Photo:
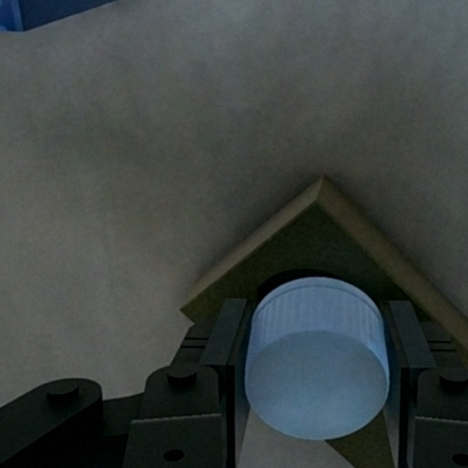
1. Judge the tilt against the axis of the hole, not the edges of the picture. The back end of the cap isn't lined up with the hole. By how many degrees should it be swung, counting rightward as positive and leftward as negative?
-8°
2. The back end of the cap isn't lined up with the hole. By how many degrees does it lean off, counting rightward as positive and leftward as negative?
+8°
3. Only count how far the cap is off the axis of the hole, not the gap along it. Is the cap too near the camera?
Yes
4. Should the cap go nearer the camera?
No
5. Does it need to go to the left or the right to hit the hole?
left
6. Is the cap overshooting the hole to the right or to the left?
right
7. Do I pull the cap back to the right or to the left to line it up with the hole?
left
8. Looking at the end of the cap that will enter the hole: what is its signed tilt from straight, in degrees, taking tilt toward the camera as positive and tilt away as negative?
-2°
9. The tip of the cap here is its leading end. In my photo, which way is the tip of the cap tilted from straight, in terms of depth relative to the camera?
Away from the camera
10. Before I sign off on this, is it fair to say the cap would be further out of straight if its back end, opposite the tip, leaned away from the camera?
No
